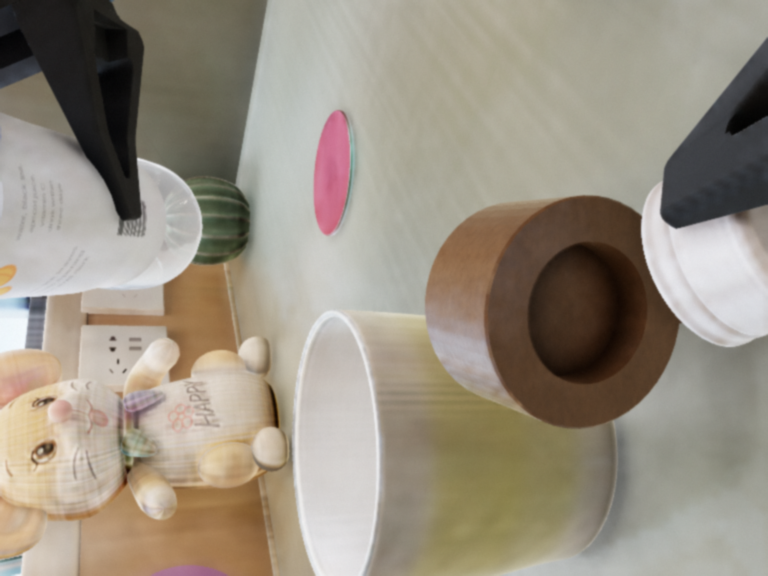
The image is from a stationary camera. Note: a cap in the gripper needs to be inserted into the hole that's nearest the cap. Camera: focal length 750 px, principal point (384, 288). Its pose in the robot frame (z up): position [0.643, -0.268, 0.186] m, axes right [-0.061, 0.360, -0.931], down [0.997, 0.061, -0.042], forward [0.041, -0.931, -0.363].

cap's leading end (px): (704, 260)
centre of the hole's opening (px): (589, 313)
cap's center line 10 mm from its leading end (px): (755, 239)
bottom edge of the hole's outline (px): (582, 384)
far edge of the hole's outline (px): (646, 317)
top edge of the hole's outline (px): (596, 241)
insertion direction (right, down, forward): [-0.36, -0.06, 0.93]
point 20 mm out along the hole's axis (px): (651, 322)

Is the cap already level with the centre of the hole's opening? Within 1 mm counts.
no
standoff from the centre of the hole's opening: 37 mm
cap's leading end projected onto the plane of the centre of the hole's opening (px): (576, 255)

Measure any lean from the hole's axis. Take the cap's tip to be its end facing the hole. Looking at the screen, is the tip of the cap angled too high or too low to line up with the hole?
Too low

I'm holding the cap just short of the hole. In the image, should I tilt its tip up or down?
Up

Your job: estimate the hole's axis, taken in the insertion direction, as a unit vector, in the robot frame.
[0.00, -1.00, 0.00]

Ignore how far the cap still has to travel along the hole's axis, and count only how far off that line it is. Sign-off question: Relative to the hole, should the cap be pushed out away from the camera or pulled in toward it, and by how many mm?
Out away from the camera, 5 mm

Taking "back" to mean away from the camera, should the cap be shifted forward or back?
back

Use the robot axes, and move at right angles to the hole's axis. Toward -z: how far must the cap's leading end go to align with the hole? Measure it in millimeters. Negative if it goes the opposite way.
4

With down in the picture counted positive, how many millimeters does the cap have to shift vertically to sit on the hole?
12 mm

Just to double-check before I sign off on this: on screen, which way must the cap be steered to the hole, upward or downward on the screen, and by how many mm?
Downward, 12 mm

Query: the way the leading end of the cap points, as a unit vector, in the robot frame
[0.38, -0.91, 0.15]

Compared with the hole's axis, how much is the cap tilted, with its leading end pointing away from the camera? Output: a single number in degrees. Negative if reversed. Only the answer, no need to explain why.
-9

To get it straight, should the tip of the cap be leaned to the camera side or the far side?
Lean it 9° to the far side.
